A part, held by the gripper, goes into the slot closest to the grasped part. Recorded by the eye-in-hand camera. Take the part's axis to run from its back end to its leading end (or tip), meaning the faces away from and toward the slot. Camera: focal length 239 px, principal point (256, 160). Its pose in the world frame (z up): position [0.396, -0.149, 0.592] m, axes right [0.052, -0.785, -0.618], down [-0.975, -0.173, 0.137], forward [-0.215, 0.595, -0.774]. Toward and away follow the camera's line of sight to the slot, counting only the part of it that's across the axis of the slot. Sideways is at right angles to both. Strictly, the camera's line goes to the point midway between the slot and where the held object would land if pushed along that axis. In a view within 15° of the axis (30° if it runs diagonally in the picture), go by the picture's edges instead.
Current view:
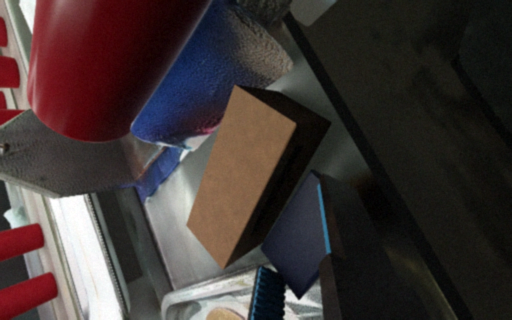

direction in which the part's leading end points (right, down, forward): [-0.59, -0.61, 0.53]
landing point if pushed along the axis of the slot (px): (272, 203)
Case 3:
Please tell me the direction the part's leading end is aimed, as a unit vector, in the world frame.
[0.45, 0.88, -0.13]
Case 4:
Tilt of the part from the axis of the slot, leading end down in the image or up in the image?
up
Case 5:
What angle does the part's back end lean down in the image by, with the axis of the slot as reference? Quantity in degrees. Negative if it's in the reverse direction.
+6
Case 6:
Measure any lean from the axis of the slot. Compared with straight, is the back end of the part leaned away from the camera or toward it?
Toward the camera
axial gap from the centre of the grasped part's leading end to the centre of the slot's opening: 8.7 mm
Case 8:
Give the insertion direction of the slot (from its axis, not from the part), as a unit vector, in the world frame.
[0.41, 0.91, 0.00]
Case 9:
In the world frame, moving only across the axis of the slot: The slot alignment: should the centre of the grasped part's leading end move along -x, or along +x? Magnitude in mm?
6.2 mm +x
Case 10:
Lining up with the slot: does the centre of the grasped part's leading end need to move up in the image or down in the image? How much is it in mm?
3.2 mm up
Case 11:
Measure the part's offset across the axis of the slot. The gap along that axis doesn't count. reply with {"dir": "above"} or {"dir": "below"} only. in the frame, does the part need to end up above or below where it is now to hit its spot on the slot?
{"dir": "above"}
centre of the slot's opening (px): (272, 196)
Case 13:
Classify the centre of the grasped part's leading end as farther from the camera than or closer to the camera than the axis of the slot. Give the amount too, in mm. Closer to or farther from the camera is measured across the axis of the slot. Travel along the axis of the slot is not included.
7.4 mm farther
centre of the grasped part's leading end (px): (283, 212)
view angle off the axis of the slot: 72 degrees
